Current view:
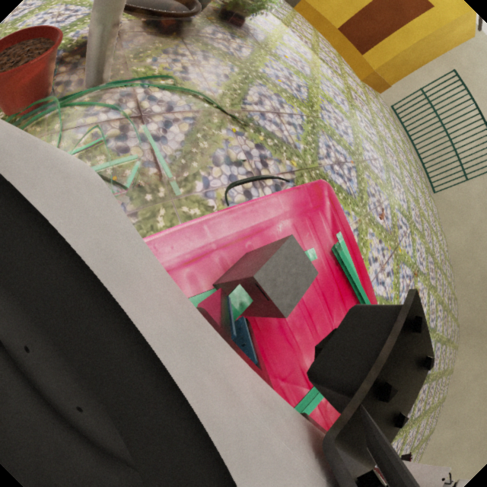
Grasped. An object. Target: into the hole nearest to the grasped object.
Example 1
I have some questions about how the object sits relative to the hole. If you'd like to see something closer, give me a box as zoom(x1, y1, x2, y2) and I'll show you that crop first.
zoom(180, 240, 280, 340)
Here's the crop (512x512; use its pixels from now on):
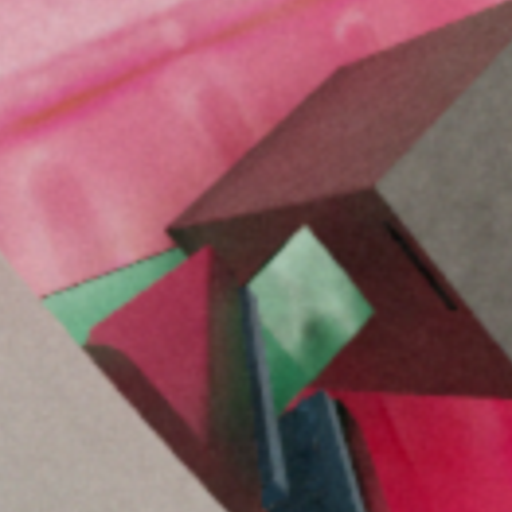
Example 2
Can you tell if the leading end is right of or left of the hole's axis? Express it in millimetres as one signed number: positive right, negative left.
-7.9
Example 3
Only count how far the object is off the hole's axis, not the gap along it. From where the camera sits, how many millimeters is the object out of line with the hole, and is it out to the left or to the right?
7.9 mm, to the left
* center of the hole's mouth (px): [420, 266]
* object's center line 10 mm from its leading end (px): [293, 319]
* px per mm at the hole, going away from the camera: 3.4
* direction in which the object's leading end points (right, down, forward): [0.59, -0.54, 0.60]
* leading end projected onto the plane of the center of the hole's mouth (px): [372, 233]
